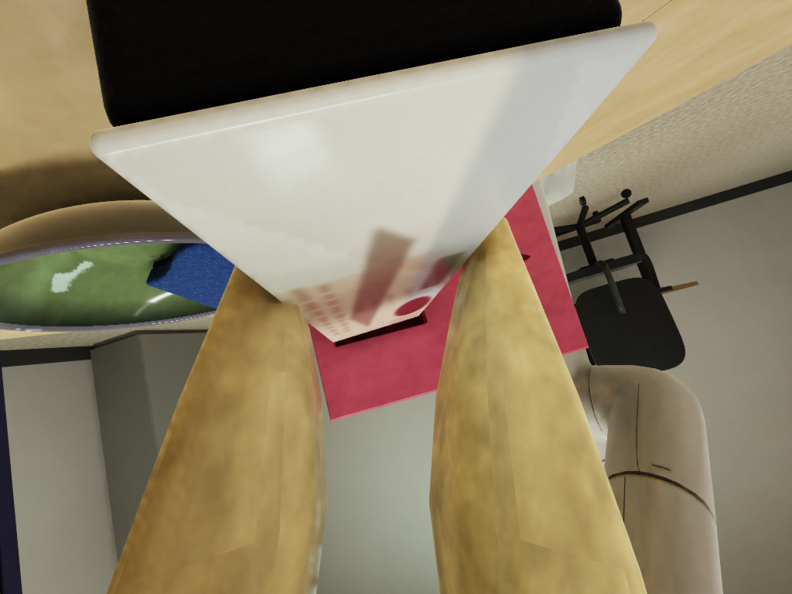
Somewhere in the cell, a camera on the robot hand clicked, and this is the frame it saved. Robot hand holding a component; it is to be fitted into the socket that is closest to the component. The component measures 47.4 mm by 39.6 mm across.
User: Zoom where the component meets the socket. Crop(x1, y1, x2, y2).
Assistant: crop(100, 10, 580, 490)
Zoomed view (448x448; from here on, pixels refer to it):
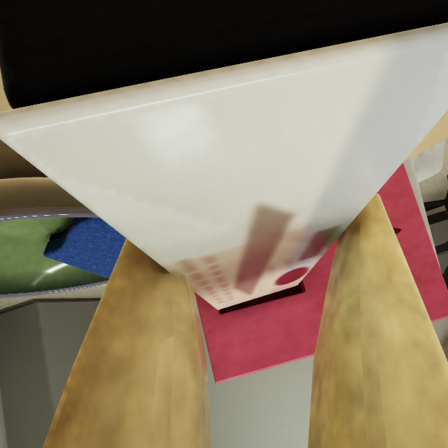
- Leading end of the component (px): [248, 265]
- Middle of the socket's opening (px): [253, 266]
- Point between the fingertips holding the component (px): [261, 206]
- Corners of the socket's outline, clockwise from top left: [201, 241], [286, 221], [306, 291], [218, 314]
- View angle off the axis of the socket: 10 degrees
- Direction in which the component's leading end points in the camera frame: [-0.07, 0.22, 0.97]
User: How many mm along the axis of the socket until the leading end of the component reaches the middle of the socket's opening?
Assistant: Unclear from nearly end-on: roughly 0 to 7 mm. A look from the side would settle it.
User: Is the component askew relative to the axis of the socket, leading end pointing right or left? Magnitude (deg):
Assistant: 1 degree left
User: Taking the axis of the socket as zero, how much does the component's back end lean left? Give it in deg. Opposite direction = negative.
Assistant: -1
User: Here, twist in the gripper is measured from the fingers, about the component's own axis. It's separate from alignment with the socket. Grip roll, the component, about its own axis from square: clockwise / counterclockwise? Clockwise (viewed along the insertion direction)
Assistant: Counterclockwise
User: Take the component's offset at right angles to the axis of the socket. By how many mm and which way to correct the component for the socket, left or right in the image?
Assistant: 3 mm right
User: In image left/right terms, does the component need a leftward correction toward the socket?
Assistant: No
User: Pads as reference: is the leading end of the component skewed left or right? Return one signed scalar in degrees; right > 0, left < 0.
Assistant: -1
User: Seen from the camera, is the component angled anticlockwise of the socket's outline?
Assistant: Yes
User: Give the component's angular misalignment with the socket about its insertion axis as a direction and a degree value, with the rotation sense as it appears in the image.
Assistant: anticlockwise 3 deg
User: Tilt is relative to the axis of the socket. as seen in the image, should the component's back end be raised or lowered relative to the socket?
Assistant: it should be lowered.
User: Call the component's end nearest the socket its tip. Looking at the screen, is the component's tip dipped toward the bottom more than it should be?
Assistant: Yes
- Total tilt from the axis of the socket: 3 degrees
